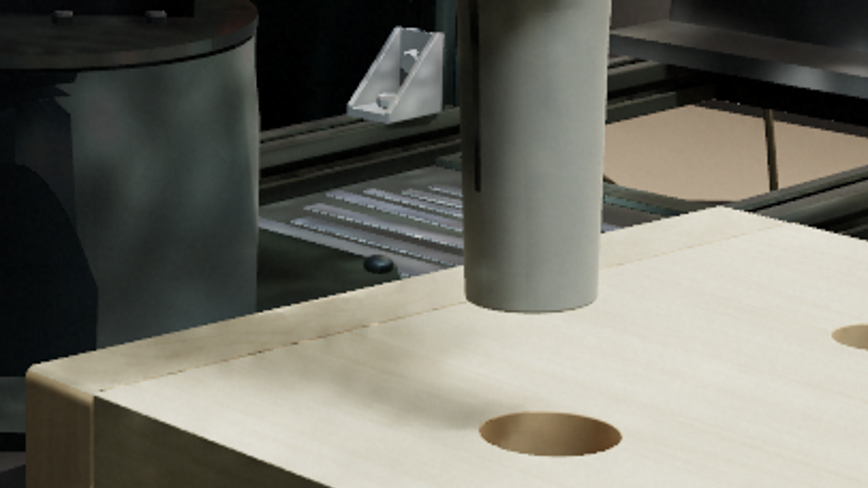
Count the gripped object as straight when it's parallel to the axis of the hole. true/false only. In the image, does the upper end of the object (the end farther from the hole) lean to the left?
true
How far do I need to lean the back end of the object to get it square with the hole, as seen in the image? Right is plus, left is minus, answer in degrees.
2°
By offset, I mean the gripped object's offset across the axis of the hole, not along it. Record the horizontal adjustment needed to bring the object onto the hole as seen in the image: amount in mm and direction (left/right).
2.7 mm right
